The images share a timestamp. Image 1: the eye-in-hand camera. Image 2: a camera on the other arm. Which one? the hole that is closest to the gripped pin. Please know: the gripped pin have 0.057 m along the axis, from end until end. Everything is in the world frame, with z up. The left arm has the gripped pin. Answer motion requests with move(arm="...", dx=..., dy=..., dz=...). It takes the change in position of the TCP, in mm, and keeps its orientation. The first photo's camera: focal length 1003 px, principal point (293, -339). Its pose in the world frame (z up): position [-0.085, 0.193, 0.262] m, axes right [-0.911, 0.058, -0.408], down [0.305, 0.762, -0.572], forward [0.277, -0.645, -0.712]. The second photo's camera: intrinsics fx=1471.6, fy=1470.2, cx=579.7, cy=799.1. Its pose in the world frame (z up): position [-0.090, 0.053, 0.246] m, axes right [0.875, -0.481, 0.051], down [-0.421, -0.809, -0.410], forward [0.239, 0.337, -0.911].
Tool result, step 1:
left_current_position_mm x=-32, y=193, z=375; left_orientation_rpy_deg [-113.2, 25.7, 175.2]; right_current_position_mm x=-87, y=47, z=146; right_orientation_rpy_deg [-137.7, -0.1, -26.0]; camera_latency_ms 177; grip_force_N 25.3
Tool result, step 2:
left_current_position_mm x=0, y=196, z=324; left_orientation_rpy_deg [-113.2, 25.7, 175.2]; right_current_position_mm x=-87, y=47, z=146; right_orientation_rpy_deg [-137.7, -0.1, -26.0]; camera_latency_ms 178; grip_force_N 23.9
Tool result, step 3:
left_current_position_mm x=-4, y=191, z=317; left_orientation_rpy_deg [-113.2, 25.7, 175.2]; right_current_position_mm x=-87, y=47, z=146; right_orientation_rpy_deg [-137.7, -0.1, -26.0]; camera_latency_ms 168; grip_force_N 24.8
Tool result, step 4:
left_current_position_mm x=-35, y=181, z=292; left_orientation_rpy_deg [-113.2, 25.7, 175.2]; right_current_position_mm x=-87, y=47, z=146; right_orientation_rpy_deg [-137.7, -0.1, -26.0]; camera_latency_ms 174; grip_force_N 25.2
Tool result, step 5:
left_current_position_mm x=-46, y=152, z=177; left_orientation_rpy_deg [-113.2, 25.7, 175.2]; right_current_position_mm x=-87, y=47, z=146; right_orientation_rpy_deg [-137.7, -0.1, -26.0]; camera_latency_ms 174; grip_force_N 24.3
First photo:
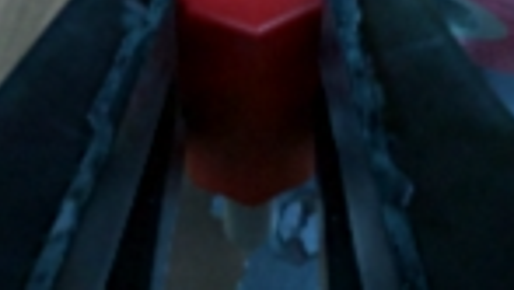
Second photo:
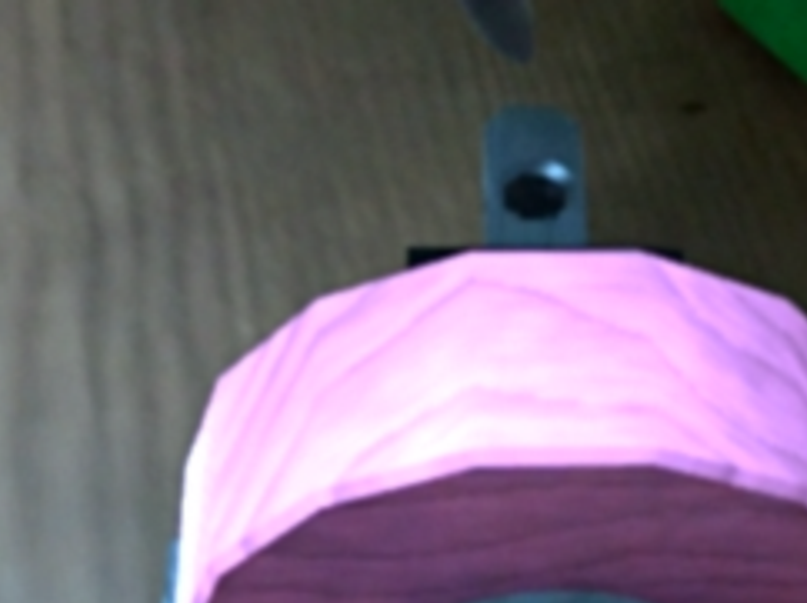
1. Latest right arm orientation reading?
[-137.7, -0.1, -26.0]
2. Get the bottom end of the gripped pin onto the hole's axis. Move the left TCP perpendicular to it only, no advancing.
move(arm="left", dx=-1, dy=-4, dz=0)
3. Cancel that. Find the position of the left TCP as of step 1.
x=-32, y=193, z=375
